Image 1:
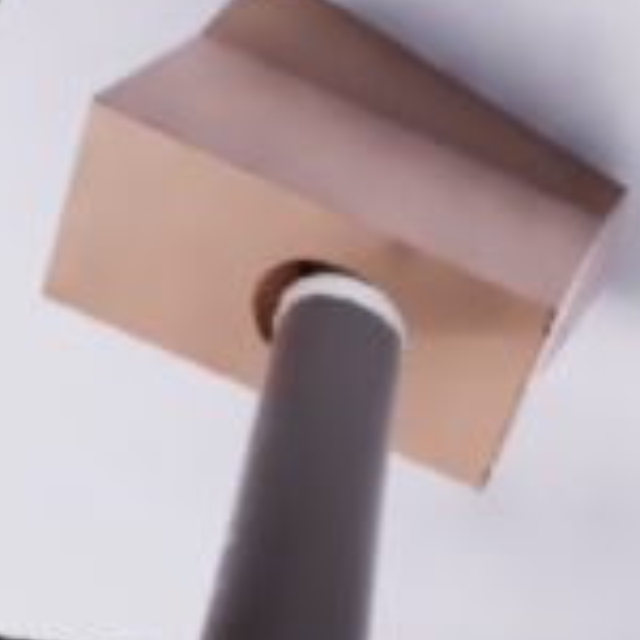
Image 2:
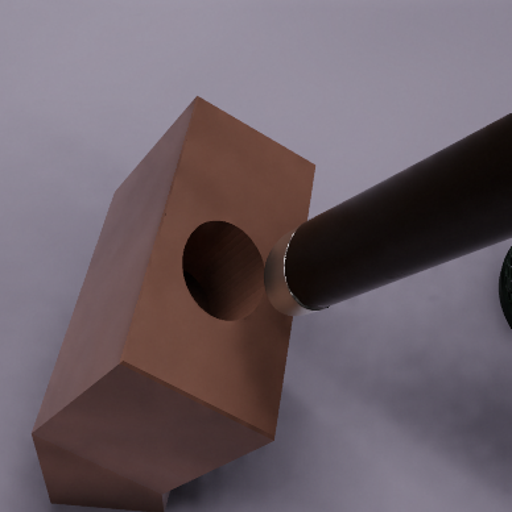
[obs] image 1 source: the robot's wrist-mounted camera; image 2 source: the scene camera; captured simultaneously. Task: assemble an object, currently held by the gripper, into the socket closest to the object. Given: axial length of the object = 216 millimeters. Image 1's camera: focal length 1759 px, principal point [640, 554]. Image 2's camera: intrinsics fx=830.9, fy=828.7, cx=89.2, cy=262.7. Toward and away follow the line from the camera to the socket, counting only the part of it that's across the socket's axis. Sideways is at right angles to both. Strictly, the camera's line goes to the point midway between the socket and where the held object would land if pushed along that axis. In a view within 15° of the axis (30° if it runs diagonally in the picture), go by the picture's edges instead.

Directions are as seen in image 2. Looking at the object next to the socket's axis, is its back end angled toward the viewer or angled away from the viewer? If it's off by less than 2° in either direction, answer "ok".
Toward
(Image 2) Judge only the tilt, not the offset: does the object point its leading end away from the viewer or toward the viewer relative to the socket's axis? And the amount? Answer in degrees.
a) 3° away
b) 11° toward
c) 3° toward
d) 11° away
d
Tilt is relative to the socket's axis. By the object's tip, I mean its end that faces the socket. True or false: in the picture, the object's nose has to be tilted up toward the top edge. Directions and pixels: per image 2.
False
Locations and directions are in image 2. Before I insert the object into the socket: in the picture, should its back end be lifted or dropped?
Lifted
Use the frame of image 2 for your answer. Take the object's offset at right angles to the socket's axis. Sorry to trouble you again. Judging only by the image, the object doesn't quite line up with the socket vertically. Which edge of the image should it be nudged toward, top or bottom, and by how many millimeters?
Top, 9 mm
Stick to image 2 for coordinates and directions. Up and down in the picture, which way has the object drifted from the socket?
Down
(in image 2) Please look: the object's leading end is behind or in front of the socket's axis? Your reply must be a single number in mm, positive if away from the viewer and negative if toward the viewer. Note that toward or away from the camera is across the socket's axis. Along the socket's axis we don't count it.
1
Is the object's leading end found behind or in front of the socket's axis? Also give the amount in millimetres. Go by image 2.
Behind, 1 mm
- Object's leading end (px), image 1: [344, 315]
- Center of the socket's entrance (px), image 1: [328, 325]
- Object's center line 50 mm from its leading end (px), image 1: [312, 488]
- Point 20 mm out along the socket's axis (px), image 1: [288, 374]
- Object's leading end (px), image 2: [290, 276]
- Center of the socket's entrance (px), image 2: [224, 269]
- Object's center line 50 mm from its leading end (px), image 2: [485, 187]
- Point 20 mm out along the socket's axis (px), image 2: [281, 222]
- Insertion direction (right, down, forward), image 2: [-0.42, 0.45, 0.79]
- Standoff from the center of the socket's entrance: 12 mm
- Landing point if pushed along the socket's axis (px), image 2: [255, 300]
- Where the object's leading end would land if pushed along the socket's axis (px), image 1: [367, 288]
